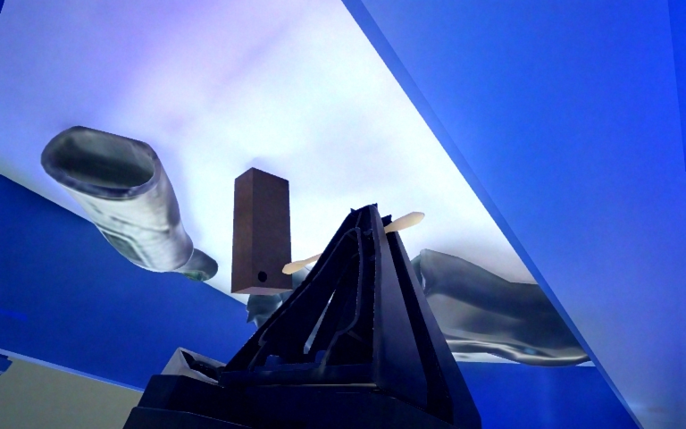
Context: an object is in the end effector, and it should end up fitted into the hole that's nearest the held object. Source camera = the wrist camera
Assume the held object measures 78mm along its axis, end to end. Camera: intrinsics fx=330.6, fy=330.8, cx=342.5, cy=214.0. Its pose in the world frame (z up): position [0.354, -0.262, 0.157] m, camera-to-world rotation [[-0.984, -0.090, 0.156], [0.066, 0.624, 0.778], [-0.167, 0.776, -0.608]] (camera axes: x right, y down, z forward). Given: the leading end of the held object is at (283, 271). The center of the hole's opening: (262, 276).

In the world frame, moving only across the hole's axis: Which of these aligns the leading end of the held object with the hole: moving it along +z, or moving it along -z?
+z
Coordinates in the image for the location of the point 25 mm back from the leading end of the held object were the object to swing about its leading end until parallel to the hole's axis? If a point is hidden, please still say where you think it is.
(318, 259)
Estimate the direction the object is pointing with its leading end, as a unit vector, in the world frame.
[0.79, 0.61, 0.06]
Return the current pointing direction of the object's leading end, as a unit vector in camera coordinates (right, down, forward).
[-0.75, 0.36, 0.56]
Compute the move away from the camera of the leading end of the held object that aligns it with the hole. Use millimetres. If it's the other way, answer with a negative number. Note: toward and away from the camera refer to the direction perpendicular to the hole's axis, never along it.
-2.1
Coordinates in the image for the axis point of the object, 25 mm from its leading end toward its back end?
(319, 256)
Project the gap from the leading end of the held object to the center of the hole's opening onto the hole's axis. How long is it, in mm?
14.1 mm
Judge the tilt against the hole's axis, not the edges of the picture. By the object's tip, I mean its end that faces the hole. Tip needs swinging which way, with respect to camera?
Away from the camera.
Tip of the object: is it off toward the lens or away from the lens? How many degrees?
Toward the lens, 2°
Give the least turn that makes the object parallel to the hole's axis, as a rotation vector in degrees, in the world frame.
[-2, 3, 0]
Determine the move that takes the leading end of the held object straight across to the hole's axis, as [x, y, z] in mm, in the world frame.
[1.2, -1.6, 0.9]
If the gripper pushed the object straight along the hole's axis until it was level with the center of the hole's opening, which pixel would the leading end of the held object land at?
(266, 276)
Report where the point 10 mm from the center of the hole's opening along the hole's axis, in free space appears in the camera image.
(274, 272)
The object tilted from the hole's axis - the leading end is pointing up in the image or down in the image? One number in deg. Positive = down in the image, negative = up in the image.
3
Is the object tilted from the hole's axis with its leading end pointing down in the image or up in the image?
down
